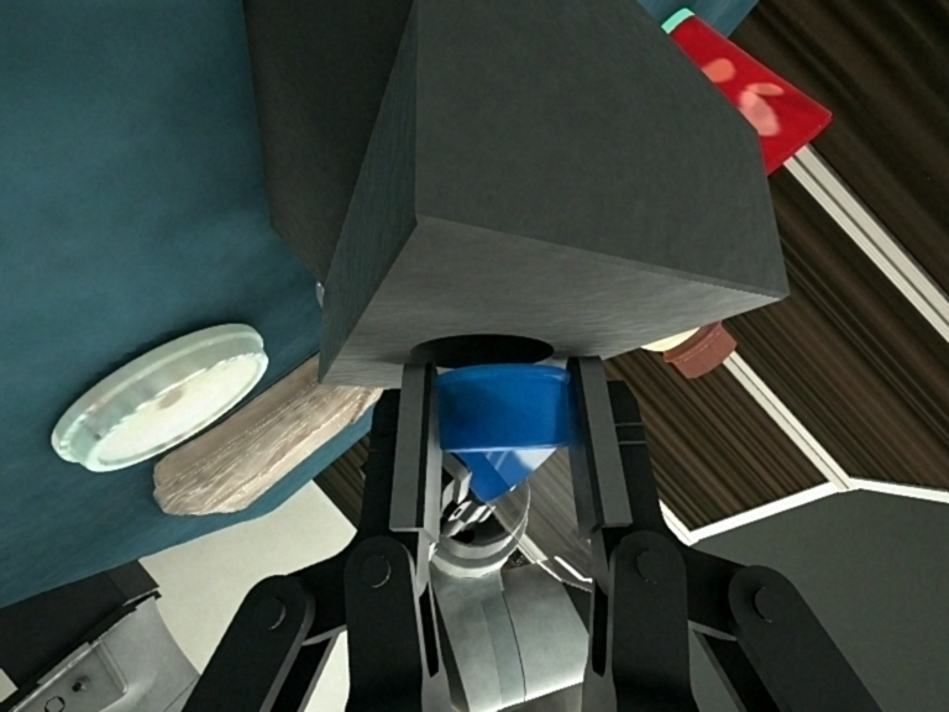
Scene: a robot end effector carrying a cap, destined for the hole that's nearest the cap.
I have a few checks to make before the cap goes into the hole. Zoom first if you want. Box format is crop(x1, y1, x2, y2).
crop(340, 270, 650, 580)
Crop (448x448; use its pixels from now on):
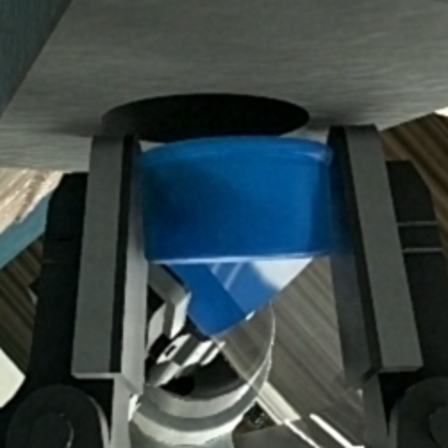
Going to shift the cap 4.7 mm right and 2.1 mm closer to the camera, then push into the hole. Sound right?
No. That move goes the wrong way. Shift the cap 4.7 mm left and 2.1 mm closer to the camera. Then guide it straight in.
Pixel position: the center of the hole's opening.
[205, 122]
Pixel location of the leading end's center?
[234, 153]
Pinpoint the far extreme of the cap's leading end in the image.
[232, 170]
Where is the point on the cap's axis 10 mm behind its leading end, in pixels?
[236, 213]
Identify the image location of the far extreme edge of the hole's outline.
[207, 145]
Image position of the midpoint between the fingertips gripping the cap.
[235, 187]
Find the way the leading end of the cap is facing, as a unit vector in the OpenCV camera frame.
[-0.02, -0.97, 0.24]
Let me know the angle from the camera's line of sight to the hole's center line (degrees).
76
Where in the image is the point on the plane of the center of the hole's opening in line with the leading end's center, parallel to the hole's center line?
[233, 125]
